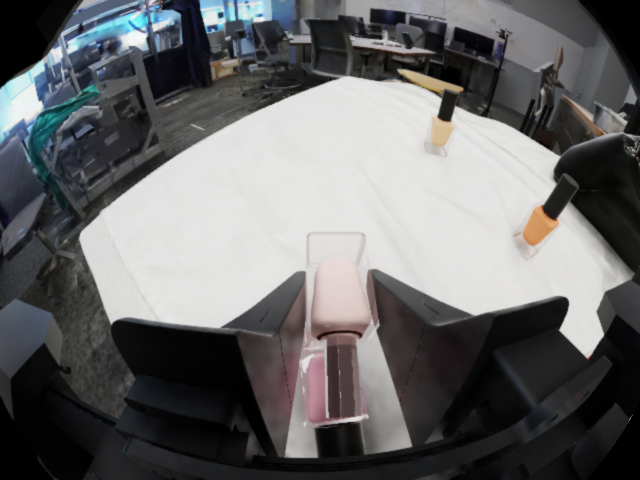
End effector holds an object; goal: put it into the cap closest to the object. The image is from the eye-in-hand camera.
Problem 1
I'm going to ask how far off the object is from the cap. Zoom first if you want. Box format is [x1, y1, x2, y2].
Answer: [280, 290, 430, 440]
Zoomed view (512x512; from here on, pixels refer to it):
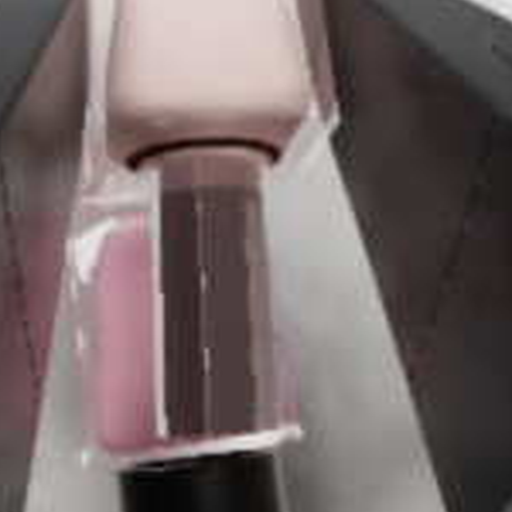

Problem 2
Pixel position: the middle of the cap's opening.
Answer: (196, 459)

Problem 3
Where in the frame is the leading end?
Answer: (217, 434)

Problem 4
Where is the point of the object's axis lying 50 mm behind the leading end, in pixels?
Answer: (197, 25)

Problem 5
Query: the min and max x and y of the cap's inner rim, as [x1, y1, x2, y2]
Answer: [128, 449, 263, 468]

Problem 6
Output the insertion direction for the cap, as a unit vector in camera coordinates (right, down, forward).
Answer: [0.11, 0.77, -0.63]

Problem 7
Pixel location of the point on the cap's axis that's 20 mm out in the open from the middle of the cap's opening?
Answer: (173, 286)

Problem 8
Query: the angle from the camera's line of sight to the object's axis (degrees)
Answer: 88 degrees

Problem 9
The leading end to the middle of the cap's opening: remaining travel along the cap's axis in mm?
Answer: 2.5 mm

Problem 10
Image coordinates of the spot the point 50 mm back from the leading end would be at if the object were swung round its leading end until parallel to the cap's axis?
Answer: (161, 28)

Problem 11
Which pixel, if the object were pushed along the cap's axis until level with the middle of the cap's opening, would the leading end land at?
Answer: (220, 456)

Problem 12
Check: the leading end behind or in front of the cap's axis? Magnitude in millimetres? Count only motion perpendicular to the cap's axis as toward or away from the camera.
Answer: Hard to tell from this view: somewhere between 11.0 mm in front and 14.0 mm behind. I'd look again from closer, or from another side.

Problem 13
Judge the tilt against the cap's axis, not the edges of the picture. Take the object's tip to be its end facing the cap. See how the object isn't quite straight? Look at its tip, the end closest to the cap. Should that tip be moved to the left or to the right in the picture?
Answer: Right

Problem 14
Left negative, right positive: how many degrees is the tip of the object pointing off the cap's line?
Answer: -5°
